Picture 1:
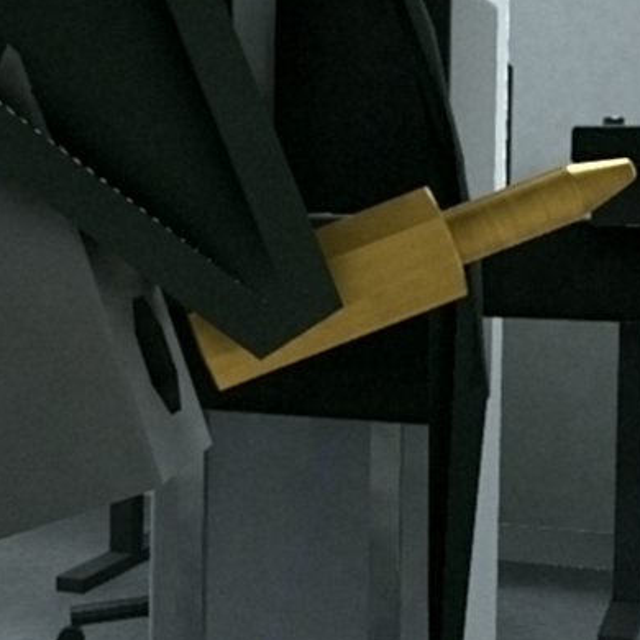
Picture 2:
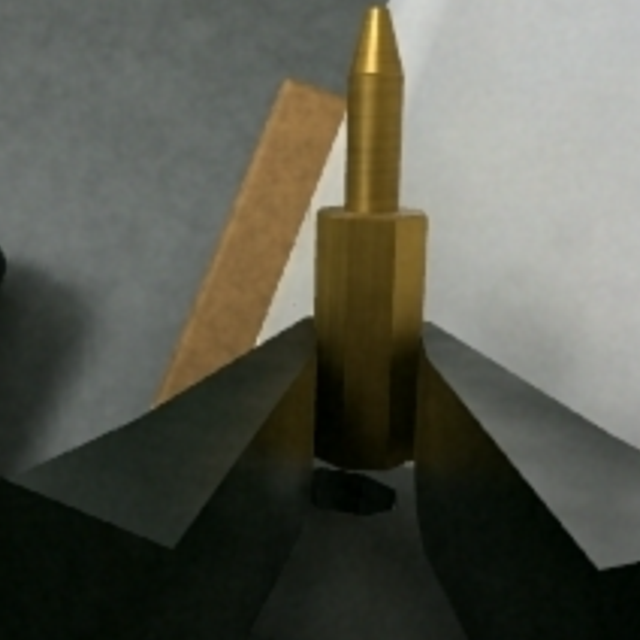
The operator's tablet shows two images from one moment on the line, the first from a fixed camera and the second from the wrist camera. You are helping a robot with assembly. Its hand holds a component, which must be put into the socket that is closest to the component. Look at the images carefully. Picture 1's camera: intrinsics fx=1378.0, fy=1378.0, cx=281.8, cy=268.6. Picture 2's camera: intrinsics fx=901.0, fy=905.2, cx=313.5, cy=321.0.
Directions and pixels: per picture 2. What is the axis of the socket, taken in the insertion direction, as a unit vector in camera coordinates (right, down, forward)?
[-0.15, 0.97, 0.19]

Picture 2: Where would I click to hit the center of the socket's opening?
(342, 490)

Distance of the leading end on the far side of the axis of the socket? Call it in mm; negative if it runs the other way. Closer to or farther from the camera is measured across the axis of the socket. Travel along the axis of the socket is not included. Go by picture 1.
-1.6

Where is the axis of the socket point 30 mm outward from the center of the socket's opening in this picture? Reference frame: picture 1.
(423, 264)

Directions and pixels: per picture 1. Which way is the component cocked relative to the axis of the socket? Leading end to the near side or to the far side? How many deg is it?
near side, 8°

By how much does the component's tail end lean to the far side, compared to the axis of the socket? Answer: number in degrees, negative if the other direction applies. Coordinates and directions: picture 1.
+8

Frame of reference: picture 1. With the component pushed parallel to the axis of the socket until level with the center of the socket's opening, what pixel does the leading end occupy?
(152, 352)

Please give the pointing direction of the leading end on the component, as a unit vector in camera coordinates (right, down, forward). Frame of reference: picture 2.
[-0.02, 0.97, 0.23]

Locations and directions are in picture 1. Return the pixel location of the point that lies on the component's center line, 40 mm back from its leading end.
(551, 199)

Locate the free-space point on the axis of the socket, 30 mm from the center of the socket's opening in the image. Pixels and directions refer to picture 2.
(385, 238)

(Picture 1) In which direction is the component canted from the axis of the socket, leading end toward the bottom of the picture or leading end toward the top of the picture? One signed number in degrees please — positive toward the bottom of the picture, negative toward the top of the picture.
+2

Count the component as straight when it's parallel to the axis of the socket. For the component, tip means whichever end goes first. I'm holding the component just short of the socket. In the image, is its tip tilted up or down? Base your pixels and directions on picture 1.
Down

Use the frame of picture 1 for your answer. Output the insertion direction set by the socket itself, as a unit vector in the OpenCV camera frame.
[-0.94, 0.32, 0.13]

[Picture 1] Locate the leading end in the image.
(198, 336)

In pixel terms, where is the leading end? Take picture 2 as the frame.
(363, 451)

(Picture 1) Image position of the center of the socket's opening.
(157, 354)

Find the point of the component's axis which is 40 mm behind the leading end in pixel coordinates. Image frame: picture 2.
(375, 97)

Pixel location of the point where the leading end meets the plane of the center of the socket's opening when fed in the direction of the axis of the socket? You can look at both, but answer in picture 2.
(356, 493)
